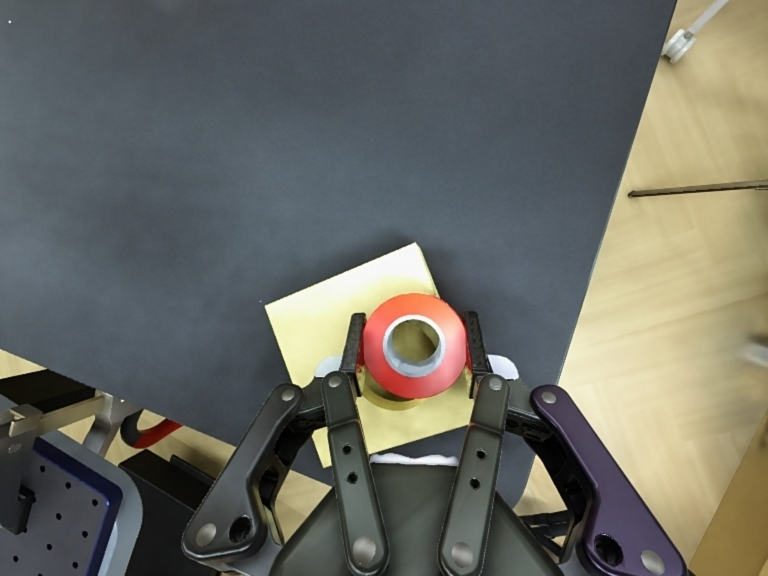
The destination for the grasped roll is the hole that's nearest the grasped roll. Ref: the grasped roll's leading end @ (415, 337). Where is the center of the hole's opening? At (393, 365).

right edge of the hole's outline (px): (439, 367)
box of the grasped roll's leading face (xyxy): [370, 291, 462, 383]
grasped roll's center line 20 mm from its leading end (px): (414, 344)
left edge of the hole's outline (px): (349, 363)
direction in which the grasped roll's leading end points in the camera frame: [0.13, -0.01, 0.99]
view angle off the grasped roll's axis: 10°
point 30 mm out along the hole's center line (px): (383, 380)
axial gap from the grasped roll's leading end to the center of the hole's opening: 3 mm
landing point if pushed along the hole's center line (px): (416, 336)
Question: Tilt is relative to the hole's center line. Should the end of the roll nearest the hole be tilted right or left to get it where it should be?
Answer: right
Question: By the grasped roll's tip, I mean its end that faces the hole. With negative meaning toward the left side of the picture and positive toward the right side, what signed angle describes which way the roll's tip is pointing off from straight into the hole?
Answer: -4°
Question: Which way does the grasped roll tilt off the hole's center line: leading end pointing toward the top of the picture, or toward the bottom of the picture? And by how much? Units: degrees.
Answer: 0°
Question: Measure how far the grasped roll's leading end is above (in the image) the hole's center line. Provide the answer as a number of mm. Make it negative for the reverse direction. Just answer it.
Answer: 17
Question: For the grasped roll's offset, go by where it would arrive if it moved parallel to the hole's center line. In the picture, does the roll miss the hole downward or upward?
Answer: It misses upward in the picture.
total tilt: 4°
